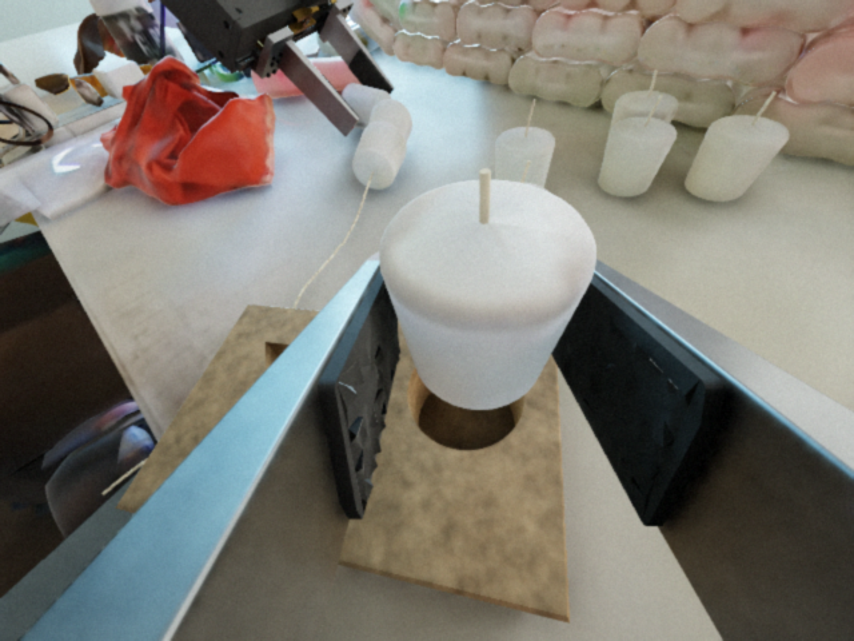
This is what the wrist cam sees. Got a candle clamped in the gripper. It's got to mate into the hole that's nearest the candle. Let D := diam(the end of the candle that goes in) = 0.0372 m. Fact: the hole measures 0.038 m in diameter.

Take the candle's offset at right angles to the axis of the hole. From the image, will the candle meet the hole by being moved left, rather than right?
Yes
